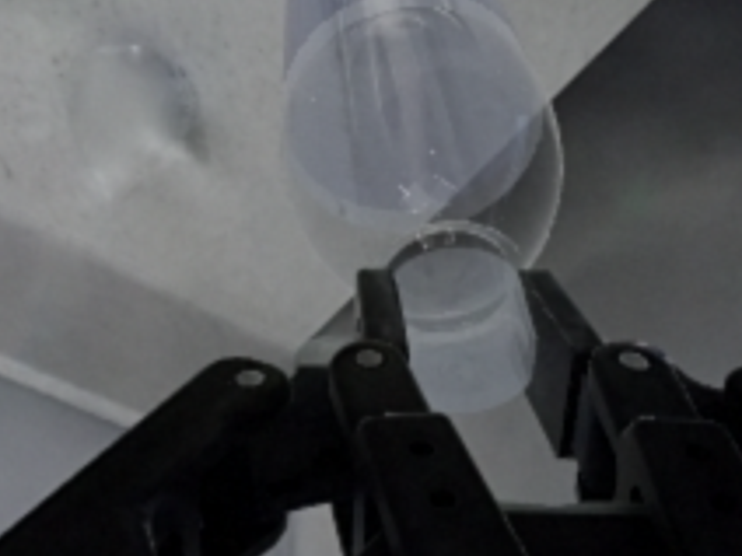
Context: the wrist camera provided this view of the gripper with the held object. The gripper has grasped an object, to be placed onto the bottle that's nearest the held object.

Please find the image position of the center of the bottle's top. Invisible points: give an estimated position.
(447, 289)

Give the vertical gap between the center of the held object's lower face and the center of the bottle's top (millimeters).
2 mm

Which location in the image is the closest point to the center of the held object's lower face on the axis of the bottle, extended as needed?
(449, 295)

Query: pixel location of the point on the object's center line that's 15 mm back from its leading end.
(461, 355)

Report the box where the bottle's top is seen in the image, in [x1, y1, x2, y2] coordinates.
[369, 227, 526, 345]

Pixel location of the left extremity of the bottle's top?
(370, 304)

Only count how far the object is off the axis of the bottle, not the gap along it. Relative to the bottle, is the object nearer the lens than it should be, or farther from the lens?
Farther

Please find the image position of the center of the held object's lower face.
(451, 301)

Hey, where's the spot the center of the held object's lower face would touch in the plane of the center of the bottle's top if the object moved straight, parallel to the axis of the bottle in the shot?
(450, 294)
